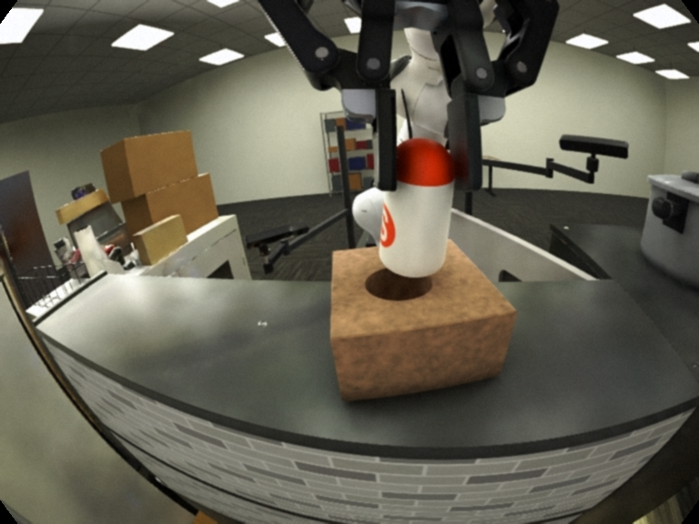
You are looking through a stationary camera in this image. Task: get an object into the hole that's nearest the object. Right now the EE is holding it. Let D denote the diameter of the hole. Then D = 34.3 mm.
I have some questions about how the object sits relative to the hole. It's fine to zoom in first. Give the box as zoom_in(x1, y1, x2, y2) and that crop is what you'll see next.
zoom_in(320, 90, 610, 380)
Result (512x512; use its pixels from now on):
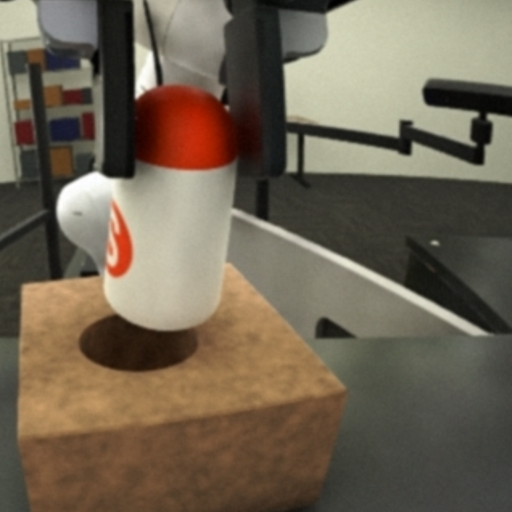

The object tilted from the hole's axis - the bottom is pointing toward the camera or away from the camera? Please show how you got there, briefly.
If it were straight, the object would be seen about 65° from end-on
It's seen about 52° from end-on
Its rear end leans 65 - 52 = 13° toward the camera, so its bottom points away from the camera
Answer: Away

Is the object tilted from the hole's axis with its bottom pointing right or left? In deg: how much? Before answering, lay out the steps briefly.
Bottom at [161, 295]
50 mm back along its center line: [179, 131]
If it were straight, that would be at [155, 119]
The difference has a component of 21.0 px right
At about 4.03 px/mm, that's 21.0 / 4.03 = 5.2 mm
Its rear end leans asin(5.2 / 50) = 6° that way, so its bottom points left
Answer: Left, 6°

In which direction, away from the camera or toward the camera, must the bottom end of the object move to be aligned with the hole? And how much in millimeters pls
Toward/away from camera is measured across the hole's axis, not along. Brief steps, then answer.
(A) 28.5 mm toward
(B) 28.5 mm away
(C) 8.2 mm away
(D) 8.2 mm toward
Bottom at [161, 295], hole at [139, 338]
Gap along the axis ≈ 9.4 mm
Pushed straight in, it lands at [161, 324]
Its miss has a component of 13.6 px away from the camera
Scale that way ≈ 1.66 px/mm
Offset = 13.6 / 1.66 = 8.2 mm
Answer: D

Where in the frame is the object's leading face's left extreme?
[105, 292]

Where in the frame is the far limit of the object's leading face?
[161, 263]

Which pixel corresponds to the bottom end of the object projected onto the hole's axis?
[138, 308]
